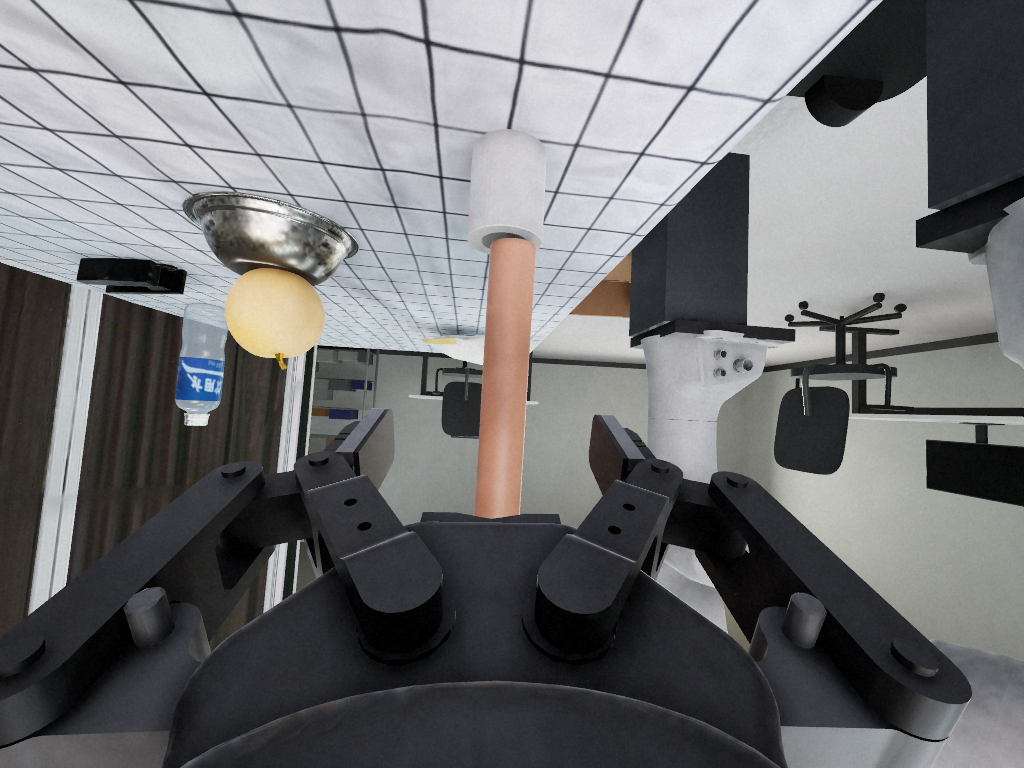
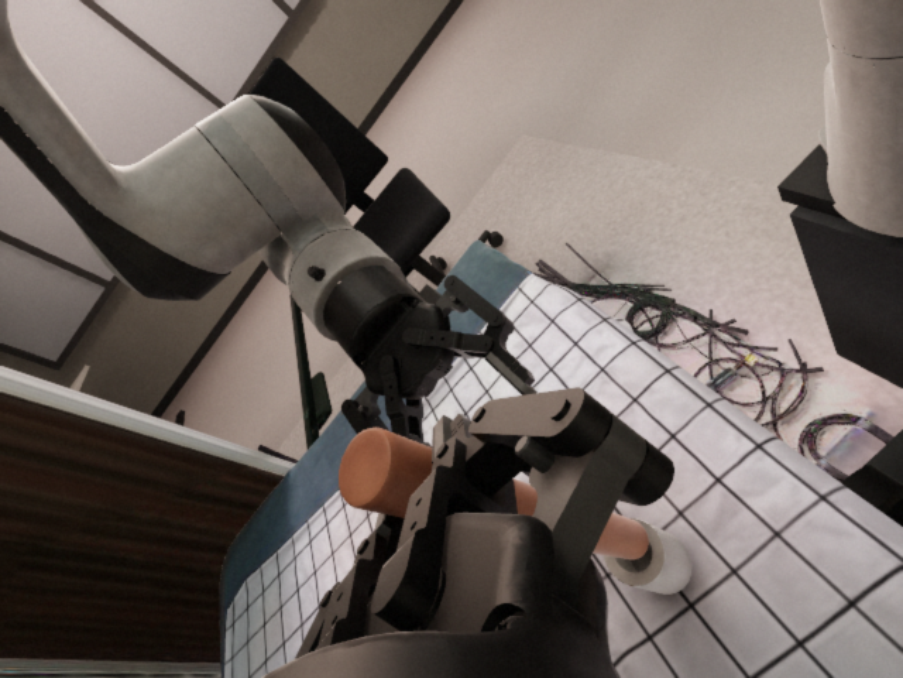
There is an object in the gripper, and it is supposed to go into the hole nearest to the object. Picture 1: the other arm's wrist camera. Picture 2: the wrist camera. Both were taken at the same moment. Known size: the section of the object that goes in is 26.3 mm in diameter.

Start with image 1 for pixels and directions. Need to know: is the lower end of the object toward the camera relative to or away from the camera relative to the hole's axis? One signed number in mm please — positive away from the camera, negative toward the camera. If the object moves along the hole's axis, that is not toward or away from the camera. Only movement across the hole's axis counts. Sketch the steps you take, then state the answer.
Image 1: leading end at (513, 244), hole at (504, 242)
Image 2: leading end at (630, 539), hole at (632, 550)
Let g be the gap along the axis, d the offset away from image 1's camera, and s the offset to the right in image 1
s ≈ 5.0 mm
In image 1 it looks 0.6 mm out along the axis: 0.92 g + 0.39 d = 0.6
In image 2 it looks 2.9 mm out along the axis: 0.4 g - 0.8 d - 0.45 s = 2.9
Solving: g = 2.8 mm, d = -5.0 mm
So: -5.0

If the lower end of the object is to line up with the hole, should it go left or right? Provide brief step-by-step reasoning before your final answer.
Leading end at (513, 244), hole at (504, 242)
Gap along the axis ≈ 2.8 mm
Pushed straight in, it lands at (513, 239)
Its miss has a component of 8.7 px right
Scale that way ≈ 1.75 px/mm
Offset = 8.7 / 1.75 = 5.0 mm
So: Left

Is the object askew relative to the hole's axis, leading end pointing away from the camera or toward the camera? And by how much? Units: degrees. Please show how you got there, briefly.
If it were straight, the object would be seen about 67° from end-on
It's seen about 72° from end-on
Its tail end leans 72 - 67 = 5° away from the camera, so its leading end points toward the camera
So: 5° toward
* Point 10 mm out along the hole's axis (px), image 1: (503, 259)
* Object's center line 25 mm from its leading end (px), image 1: (511, 288)
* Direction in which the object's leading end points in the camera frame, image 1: [0.06, -1.00, -0.03]
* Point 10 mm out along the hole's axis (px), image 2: (626, 548)
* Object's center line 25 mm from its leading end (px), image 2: (616, 535)
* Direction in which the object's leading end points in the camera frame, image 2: [0.62, 0.40, 0.68]
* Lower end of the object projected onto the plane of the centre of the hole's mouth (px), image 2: (631, 539)

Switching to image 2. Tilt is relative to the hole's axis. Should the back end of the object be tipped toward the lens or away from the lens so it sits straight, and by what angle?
Away from the lens, 5°

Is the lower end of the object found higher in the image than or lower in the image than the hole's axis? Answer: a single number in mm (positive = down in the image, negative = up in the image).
-6.8

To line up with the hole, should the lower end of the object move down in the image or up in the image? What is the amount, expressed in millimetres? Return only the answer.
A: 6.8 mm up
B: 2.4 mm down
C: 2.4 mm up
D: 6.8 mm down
D
